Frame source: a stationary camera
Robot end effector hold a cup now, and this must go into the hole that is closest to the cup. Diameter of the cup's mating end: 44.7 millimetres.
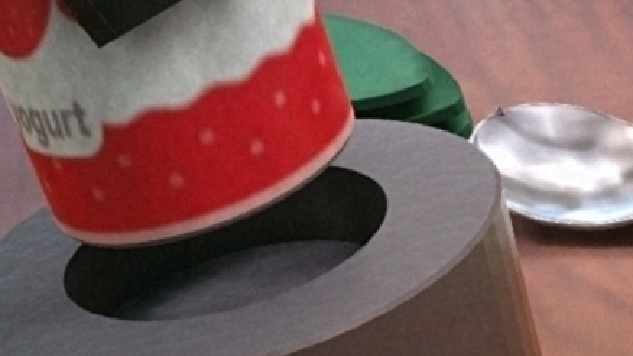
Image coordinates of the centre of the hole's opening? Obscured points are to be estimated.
[225, 238]
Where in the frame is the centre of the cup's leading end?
[206, 169]
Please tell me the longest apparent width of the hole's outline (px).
334 px
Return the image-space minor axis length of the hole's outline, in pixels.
132 px
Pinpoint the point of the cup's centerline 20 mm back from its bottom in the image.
[159, 44]
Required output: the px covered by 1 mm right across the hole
7.0
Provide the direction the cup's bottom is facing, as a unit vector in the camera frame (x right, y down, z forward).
[0.28, 0.88, 0.38]
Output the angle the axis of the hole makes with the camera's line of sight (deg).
66 degrees
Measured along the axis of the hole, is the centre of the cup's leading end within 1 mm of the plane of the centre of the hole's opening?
No
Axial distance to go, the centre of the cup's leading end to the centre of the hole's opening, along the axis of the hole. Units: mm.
11.0 mm
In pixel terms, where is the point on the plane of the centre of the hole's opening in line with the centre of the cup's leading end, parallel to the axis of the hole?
[225, 237]
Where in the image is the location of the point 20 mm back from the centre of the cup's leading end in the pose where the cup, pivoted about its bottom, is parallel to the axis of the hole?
[171, 40]
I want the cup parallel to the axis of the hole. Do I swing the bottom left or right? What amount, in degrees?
Left, 5 degrees
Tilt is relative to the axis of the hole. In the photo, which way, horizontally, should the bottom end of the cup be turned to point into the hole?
Left
